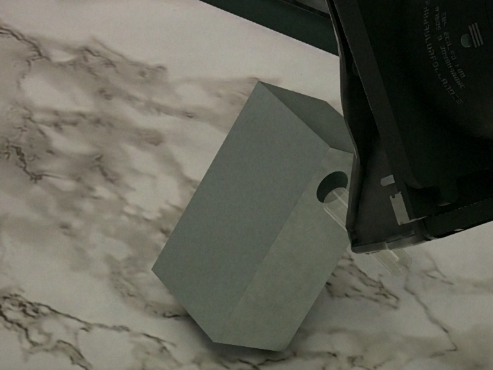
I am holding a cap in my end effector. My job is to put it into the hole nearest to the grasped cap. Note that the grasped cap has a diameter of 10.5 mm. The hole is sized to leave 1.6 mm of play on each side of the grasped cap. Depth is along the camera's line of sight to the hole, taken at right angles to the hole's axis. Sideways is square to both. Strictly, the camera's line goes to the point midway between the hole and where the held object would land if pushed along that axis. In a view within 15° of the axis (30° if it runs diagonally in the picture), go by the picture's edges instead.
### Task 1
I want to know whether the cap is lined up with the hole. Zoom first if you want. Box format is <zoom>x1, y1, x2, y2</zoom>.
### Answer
<zoom>260, 140, 360, 240</zoom>
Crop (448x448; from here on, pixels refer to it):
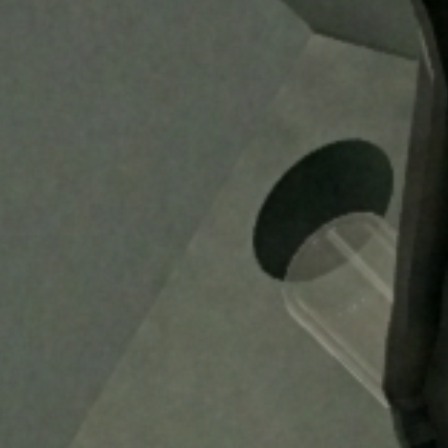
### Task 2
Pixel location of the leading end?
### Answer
(337, 265)
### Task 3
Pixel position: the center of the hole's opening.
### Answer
(323, 211)
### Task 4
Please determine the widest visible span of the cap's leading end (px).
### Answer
132 px
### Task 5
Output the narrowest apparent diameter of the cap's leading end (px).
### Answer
82 px
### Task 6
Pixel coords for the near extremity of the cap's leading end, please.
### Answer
(307, 237)
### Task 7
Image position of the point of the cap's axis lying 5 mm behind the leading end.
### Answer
(372, 301)
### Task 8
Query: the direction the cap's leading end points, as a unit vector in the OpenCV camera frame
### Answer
[-0.52, -0.55, 0.65]
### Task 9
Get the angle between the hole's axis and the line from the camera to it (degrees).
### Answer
51°
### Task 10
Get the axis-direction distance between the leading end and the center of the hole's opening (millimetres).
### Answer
9 mm
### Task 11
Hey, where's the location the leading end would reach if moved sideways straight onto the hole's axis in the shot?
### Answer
(387, 271)
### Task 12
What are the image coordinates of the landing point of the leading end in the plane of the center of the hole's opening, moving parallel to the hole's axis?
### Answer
(273, 205)
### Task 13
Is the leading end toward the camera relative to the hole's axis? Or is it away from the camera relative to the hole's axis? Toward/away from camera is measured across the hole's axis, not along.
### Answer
Toward
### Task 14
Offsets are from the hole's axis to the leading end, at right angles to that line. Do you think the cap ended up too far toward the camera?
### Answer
Yes
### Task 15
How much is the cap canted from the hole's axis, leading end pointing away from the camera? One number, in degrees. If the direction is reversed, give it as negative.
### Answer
-1
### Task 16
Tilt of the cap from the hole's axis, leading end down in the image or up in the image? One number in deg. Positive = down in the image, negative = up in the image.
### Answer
-1
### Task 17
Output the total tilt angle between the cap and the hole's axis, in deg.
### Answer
1°
